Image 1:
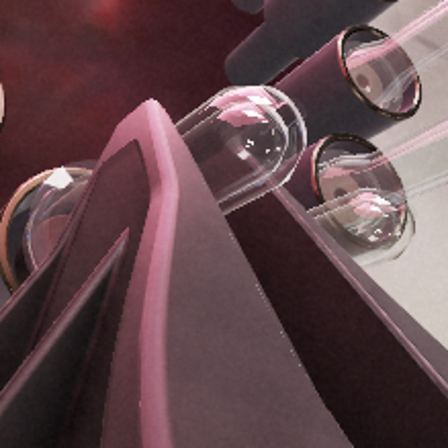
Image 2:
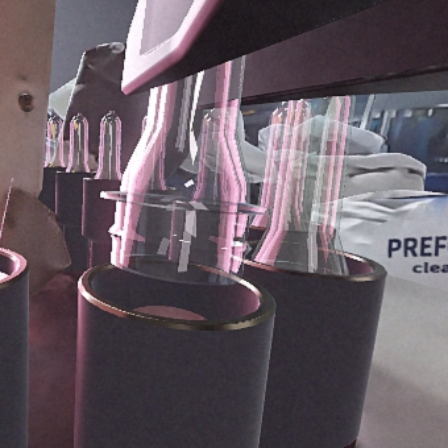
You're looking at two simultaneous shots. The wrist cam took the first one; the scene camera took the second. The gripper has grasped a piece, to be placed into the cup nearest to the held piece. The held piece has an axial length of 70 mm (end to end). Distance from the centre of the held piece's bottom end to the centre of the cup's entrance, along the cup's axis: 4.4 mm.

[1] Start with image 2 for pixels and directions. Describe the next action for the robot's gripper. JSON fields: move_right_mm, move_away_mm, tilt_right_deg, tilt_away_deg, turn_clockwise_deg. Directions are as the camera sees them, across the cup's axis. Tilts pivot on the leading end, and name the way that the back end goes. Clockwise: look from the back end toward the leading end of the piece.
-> {"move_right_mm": -0.1, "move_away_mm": 3.1, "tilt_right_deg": -2, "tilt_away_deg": -5, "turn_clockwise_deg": 0}
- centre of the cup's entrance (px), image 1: (80, 243)
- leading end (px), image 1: (76, 247)
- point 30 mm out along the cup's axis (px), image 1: (130, 205)
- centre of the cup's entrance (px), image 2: (171, 283)
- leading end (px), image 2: (173, 267)
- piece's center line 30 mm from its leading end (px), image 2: (191, 113)
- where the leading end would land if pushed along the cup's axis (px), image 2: (171, 288)
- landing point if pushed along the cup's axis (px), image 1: (70, 251)
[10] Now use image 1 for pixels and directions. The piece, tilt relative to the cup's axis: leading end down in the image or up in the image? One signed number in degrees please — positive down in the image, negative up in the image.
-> 1
